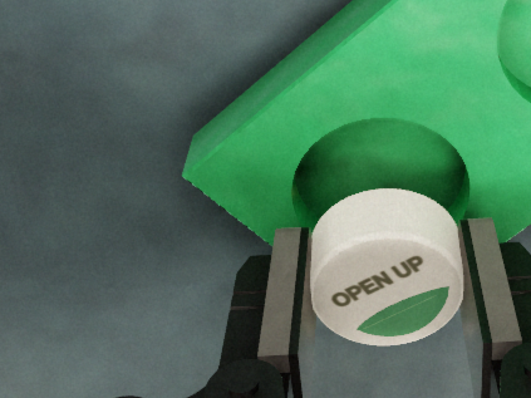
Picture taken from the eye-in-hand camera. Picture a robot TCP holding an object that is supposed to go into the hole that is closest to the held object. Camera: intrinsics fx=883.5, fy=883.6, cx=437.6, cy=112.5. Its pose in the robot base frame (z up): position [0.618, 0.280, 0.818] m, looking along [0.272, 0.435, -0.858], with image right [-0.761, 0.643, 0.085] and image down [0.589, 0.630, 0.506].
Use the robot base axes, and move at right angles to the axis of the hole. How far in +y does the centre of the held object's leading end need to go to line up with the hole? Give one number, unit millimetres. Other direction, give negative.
-8.9
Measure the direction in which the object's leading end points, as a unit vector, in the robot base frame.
[-0.04, -0.04, -1.00]
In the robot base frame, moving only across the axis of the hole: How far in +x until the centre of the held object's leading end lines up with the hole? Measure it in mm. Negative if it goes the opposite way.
-7.0
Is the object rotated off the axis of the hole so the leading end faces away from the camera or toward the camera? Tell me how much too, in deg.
toward, 3°
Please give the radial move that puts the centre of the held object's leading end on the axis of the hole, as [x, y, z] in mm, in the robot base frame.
[-7.0, -8.9, 0.0]
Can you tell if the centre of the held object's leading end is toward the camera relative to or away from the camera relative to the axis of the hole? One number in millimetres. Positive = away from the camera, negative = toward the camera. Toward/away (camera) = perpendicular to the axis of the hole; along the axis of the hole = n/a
11.3
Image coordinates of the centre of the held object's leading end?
(385, 246)
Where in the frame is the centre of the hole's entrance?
(381, 194)
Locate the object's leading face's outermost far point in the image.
(388, 300)
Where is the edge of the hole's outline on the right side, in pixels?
(470, 189)
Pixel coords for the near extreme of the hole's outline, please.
(377, 117)
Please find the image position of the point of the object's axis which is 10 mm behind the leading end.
(387, 280)
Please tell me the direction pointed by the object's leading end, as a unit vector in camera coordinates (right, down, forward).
[-0.08, -0.55, 0.83]
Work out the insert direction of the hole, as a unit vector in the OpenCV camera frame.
[-0.08, -0.51, 0.86]
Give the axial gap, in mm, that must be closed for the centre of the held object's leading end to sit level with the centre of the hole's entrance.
3.1 mm
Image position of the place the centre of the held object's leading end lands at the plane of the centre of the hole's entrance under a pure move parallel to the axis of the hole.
(385, 237)
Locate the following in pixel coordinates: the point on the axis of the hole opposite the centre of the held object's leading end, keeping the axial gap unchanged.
(382, 203)
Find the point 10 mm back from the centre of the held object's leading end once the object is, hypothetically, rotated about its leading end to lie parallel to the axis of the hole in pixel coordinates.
(387, 278)
